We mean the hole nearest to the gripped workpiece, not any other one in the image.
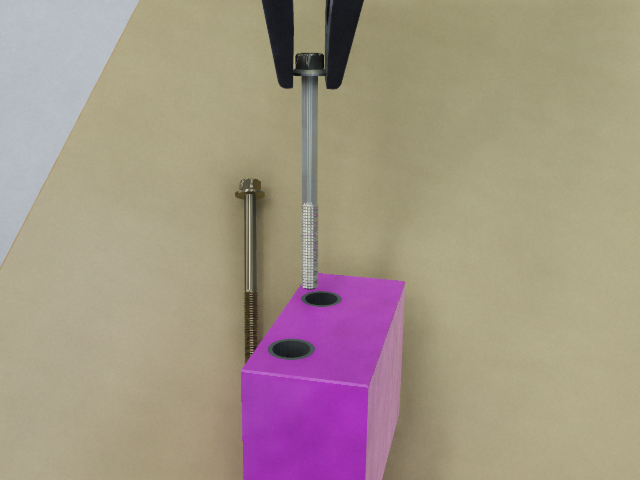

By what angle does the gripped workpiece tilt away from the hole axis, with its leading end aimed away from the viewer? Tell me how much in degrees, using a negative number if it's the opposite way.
-1.3
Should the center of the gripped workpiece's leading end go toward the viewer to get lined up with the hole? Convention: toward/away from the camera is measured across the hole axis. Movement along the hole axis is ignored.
No
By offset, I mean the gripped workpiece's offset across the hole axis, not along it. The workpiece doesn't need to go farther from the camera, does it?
Yes, it does.
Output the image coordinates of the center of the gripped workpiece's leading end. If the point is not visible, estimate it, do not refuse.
(309, 287)
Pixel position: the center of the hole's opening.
(321, 298)
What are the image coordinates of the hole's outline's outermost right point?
(338, 298)
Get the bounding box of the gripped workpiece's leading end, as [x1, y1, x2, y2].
[301, 284, 318, 290]
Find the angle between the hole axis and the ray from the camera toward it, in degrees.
67.1 degrees
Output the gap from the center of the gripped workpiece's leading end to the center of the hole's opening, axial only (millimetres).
3.9 mm
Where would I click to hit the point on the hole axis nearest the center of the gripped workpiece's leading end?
(321, 286)
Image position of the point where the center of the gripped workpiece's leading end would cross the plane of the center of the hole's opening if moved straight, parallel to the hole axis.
(309, 300)
